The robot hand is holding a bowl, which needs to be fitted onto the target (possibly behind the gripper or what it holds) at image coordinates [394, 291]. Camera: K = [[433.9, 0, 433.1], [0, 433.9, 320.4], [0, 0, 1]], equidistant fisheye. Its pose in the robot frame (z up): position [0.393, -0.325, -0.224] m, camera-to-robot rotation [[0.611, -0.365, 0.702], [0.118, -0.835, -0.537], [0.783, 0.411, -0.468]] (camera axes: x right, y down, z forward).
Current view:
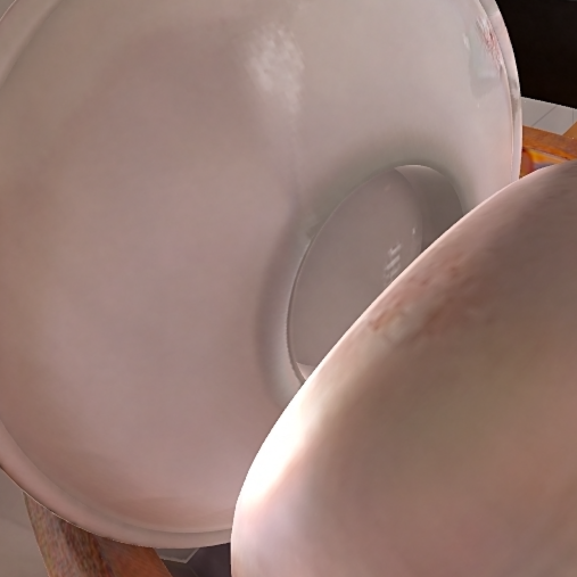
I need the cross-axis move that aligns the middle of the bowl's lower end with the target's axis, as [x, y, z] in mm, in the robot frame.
[37.5, -5.2, 0.0]
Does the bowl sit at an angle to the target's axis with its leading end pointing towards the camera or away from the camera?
Towards
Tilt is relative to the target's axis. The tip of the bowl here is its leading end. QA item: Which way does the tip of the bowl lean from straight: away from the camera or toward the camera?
The tip leans 20° toward the camera.
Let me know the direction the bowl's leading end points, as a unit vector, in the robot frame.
[-0.11, 0.38, -0.92]
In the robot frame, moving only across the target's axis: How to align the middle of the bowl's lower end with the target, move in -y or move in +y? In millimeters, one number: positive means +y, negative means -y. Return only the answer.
-5.2
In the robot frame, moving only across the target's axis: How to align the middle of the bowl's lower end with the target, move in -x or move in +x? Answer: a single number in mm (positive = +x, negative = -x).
37.5
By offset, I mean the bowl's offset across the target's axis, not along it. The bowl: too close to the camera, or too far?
Too close
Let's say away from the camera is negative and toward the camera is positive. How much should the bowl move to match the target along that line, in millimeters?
-32.3 mm
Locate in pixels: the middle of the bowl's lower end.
[405, 352]
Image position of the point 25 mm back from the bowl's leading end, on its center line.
[457, 399]
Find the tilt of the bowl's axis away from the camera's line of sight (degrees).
82
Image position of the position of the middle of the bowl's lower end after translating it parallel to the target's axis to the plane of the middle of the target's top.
[333, 309]
